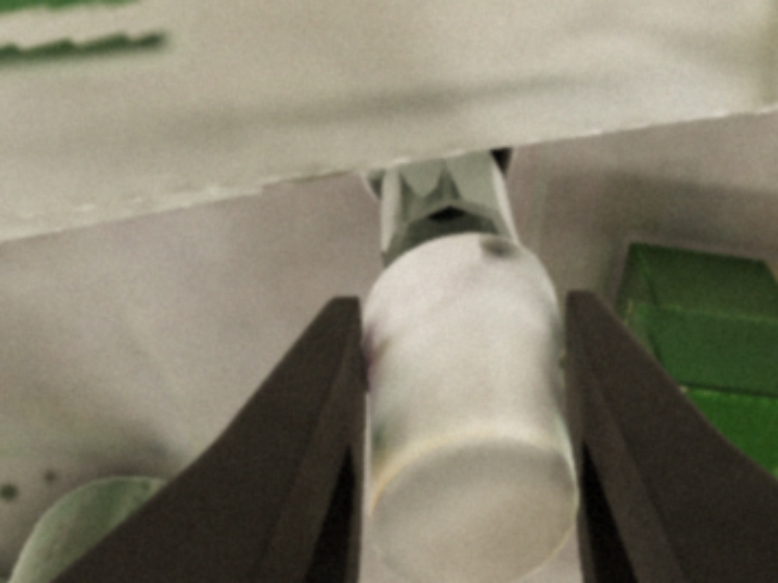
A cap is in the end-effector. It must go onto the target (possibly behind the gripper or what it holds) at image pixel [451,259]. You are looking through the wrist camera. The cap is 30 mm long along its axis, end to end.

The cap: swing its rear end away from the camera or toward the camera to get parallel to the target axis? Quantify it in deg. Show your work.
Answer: If it were straight, the cap would be seen about 33° from end-on
It's seen about 35° from end-on
Its rear end leans 35 - 33 = 2° away from the camera, so its leading end points toward the camera
Answer: toward, 2°
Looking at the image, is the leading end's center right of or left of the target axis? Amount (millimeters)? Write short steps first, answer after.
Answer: Leading end at (458,312), target at (451,259)
Gap along the axis ≈ 15.0 mm
Pushed straight on, it lands at (451,245)
Its miss has a component of 1.5 px right
Scale that way ≈ 7.95 px/mm
Offset = 1.5 / 7.95 = 0.2 mm
Answer: right, 0.2 mm
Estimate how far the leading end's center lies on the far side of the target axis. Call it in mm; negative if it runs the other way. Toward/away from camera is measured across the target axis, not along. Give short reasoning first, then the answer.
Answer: Leading end at (458,312), target at (451,259)
Gap along the axis ≈ 15.0 mm
Pushed straight on, it lands at (451,245)
Its miss has a component of 14.4 px toward the camera
Scale that way ≈ 7.12 px/mm
Offset = 14.4 / 7.12 = 2.0 mm
Answer: -2.0
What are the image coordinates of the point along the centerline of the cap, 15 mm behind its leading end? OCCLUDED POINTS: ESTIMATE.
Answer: (465,403)
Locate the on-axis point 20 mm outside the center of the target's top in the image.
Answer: (460,354)
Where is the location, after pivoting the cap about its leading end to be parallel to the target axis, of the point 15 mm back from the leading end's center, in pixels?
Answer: (466,397)
